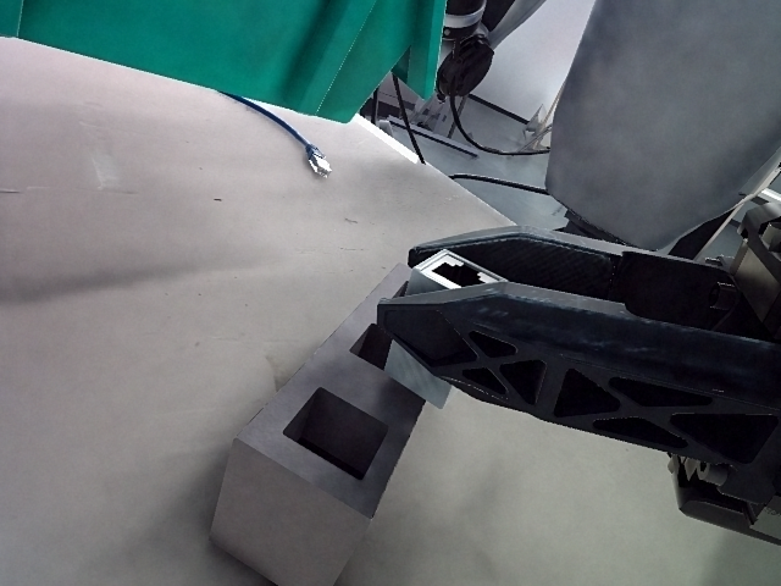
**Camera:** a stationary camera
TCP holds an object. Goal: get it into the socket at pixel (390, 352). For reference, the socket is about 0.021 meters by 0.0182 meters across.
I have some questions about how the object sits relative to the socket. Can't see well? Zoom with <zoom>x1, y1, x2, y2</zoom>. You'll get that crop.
<zoom>250, 200, 590, 540</zoom>
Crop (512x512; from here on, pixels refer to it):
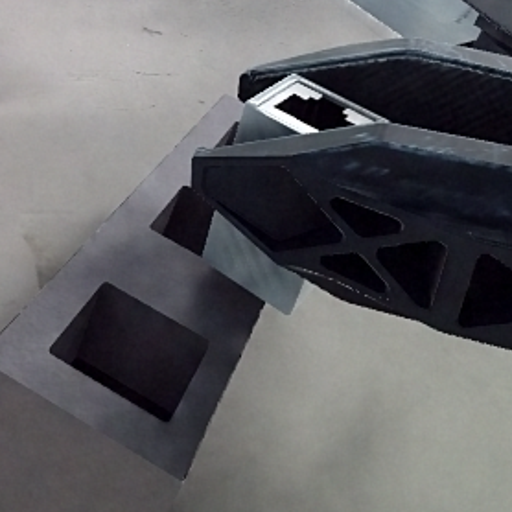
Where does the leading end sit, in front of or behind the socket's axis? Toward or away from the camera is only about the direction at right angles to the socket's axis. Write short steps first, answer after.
Leading end at (265, 265), socket at (211, 229)
Gap along the axis ≈ 4.0 mm
Pushed straight in, it lands at (257, 280)
Its miss has a component of 24.3 px toward the viewer
Scale that way ≈ 3.23 px/mm
Offset = 24.3 / 3.23 = 7.5 mm
Answer: In front
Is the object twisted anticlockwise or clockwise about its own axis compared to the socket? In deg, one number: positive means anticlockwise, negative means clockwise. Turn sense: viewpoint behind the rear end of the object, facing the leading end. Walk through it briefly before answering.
Across its leading end, its midline runs from (223, 239) to (309, 294)
Matched to the socket, that would run from (218, 245) to (313, 287)
So it's rolled about 13° clockwise
Answer: -13
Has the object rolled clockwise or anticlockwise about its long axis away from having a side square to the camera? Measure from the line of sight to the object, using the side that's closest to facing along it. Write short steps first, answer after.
Across its leading end, its midline runs from (223, 239) to (309, 294)
Square to the camera, that would run from (217, 247) to (314, 284)
So it's rolled about 18° clockwise
Answer: Clockwise
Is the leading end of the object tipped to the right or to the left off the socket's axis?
Right
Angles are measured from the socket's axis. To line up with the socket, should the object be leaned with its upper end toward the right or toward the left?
Its upper end should be leaned toward the right.
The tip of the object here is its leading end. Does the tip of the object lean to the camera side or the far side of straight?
It leans to the far side, by 3°.
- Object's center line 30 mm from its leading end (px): (311, 135)
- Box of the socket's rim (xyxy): [148, 184, 270, 280]
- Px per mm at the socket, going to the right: 4.9
